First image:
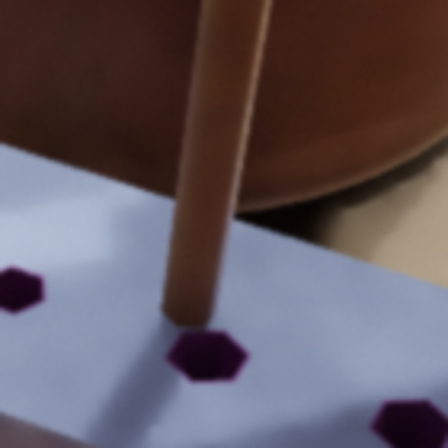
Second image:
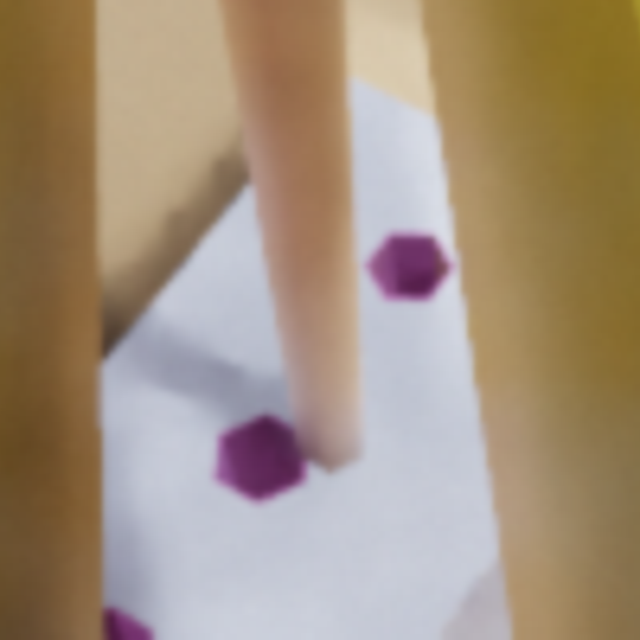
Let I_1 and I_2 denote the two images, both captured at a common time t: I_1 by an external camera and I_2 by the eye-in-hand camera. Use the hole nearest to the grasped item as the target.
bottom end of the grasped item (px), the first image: (188,311)
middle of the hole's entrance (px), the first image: (208,356)
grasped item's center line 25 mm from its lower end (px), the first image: (226,65)
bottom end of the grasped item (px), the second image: (332,442)
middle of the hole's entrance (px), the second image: (262,458)
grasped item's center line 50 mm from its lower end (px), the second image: (313,264)
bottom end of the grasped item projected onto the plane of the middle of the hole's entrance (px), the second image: (332,446)
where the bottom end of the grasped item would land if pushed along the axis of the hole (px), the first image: (188,318)
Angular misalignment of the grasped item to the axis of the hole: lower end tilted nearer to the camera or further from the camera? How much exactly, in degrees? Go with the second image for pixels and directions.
further, 5°
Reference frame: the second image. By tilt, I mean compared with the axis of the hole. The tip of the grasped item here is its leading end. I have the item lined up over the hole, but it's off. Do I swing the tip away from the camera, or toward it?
Toward the camera.
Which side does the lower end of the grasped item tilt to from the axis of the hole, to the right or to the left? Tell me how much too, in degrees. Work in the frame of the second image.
left, 1°
